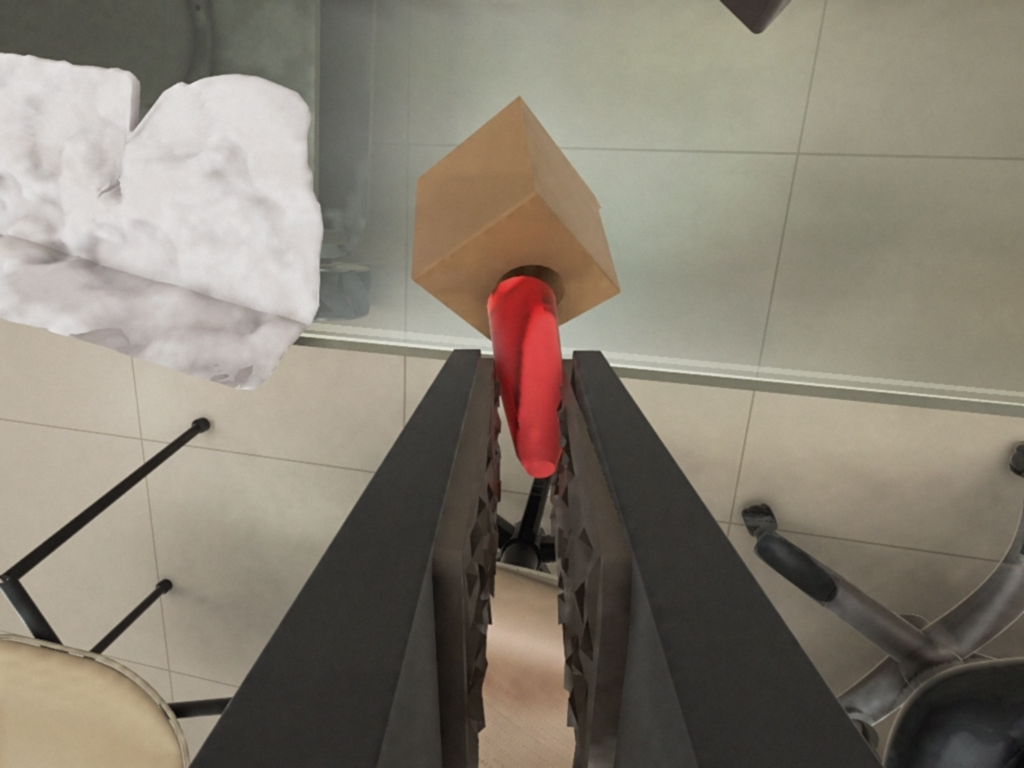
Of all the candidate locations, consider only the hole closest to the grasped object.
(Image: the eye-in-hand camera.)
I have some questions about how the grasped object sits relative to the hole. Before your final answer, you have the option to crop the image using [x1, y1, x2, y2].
[340, 150, 720, 530]
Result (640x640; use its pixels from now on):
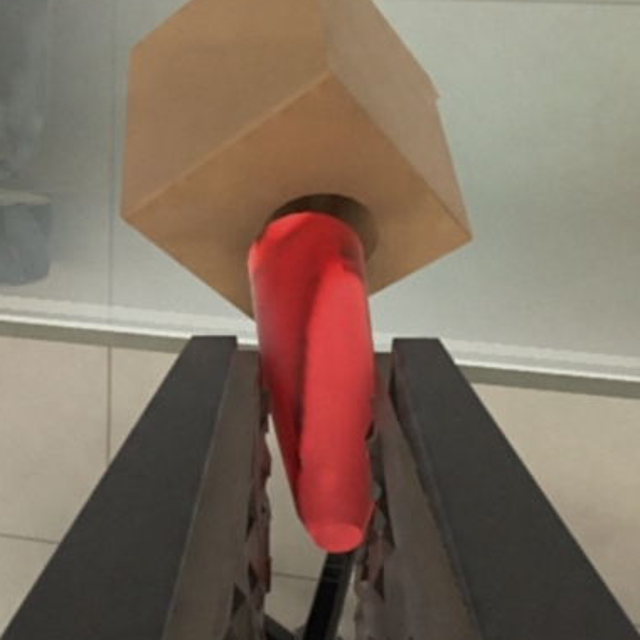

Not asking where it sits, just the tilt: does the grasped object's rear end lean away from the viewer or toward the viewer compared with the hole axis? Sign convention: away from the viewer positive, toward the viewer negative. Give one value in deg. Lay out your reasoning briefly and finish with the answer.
If it were straight, the grasped object would be seen about 45° from end-on
It's seen about 38° from end-on
Its rear end leans 45 - 38 = 7° toward the viewer, so its leading end points away from the viewer
Answer: -7

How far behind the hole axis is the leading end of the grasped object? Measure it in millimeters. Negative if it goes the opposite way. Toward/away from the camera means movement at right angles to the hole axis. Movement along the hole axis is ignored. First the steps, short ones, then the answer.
Leading end at (305, 261), hole at (319, 239)
Gap along the axis ≈ 5.9 mm
Pushed straight in, it lands at (301, 219)
Its miss has a component of 22.6 px toward the viewer
Scale that way ≈ 7.29 px/mm
Offset = 22.6 / 7.29 = 3.1 mm
Answer: -3.1

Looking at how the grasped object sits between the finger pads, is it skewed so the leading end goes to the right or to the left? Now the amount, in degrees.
Left, 5 deg

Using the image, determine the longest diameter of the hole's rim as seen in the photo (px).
121 px

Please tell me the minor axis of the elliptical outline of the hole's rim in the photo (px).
88 px

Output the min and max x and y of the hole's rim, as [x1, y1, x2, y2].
[258, 192, 379, 282]

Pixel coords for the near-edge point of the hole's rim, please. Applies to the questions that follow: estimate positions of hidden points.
(314, 193)

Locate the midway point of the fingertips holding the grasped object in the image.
(313, 477)

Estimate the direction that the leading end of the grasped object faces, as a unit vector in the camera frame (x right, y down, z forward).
[-0.06, -0.72, 0.70]

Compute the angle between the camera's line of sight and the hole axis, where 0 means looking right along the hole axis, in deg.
44 deg

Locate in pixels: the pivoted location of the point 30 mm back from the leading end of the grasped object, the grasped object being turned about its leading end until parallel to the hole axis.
(337, 542)

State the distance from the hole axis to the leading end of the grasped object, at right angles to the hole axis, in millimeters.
3.5 mm
